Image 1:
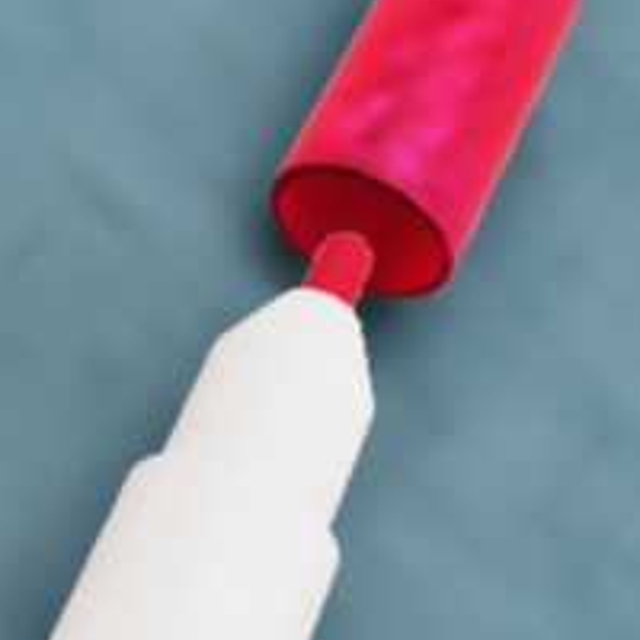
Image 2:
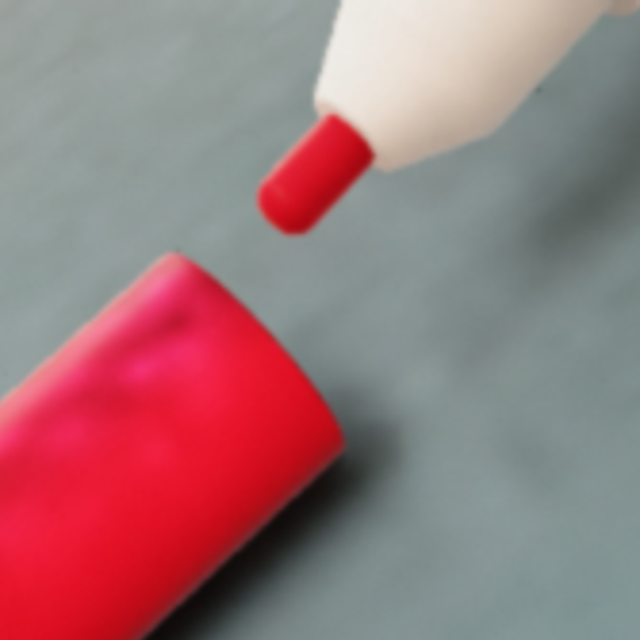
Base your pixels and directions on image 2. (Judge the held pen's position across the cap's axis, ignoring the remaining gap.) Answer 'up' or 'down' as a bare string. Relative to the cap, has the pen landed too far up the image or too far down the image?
up
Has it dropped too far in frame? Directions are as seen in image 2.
No
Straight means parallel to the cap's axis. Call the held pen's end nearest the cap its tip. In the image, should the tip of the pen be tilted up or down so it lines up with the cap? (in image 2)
up
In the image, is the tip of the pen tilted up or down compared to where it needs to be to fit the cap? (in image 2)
down
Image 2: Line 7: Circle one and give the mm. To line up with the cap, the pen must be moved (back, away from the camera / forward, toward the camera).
Back, away from the camera, 4.1 mm
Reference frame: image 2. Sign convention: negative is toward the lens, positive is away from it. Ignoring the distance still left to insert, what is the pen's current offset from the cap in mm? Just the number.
-4.1
